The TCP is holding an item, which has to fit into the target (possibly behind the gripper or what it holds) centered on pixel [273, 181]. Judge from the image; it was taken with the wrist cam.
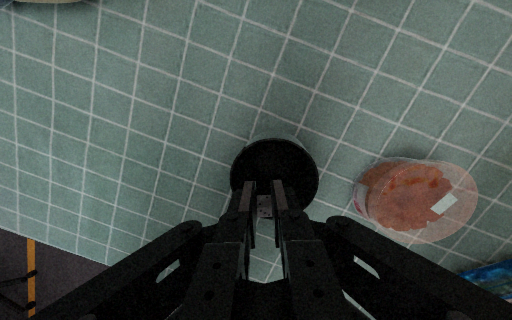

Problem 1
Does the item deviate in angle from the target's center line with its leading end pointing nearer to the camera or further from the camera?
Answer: nearer

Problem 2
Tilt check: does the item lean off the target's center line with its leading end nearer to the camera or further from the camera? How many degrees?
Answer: nearer, 21 degrees

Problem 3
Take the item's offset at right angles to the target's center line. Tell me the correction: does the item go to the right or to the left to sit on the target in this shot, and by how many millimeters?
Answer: To the right, 5.7 millimeters

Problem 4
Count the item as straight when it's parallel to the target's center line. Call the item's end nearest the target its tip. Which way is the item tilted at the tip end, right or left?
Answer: Left

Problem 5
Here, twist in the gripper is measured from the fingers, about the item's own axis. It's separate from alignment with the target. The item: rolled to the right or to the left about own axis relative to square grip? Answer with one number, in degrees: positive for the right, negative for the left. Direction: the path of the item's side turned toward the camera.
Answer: -4

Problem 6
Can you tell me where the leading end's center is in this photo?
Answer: (264, 199)

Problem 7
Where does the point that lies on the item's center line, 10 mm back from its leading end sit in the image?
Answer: (264, 211)

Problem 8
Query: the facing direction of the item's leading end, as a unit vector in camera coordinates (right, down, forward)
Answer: [0.00, -0.64, 0.77]

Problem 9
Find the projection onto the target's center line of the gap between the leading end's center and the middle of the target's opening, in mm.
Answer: 33.7 mm

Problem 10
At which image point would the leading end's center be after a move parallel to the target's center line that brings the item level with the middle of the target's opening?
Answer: (266, 180)

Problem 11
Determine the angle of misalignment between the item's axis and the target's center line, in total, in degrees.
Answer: 22 degrees
